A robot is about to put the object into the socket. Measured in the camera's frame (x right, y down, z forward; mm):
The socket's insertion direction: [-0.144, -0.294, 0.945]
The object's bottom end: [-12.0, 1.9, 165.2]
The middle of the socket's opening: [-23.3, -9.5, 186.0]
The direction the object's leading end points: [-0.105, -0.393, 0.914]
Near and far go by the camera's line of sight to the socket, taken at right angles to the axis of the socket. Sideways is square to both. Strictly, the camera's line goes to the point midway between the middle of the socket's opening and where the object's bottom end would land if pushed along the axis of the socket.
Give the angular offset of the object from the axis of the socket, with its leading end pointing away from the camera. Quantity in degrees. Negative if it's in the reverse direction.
-6
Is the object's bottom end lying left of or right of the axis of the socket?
right
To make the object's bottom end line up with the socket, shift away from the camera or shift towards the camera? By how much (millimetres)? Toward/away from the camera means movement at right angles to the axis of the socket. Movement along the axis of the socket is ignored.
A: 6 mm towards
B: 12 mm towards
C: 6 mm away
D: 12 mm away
A
